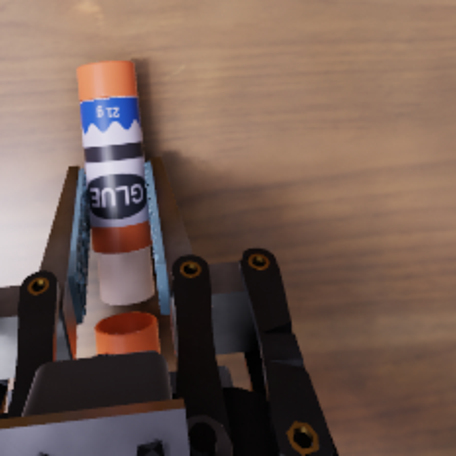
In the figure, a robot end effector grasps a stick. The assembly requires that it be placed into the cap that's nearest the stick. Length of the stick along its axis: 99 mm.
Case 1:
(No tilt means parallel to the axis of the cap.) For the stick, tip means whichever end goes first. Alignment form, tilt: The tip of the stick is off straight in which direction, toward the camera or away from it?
The tip is off straight by 3° away from the camera.

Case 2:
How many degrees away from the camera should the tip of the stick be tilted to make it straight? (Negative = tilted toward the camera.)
-3°

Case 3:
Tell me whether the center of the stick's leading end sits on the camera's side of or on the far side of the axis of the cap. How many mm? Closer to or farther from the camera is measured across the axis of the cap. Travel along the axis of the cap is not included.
Unclear from this view: somewhere between 5.0 mm to the camera's side and 5.0 mm to the far side. A closer look or another angle would help.
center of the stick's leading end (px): (127, 294)
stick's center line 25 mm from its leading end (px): (121, 233)
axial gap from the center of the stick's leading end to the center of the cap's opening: 10.3 mm
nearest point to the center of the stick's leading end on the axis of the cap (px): (123, 296)
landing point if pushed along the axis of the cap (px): (130, 320)
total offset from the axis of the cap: 2.7 mm
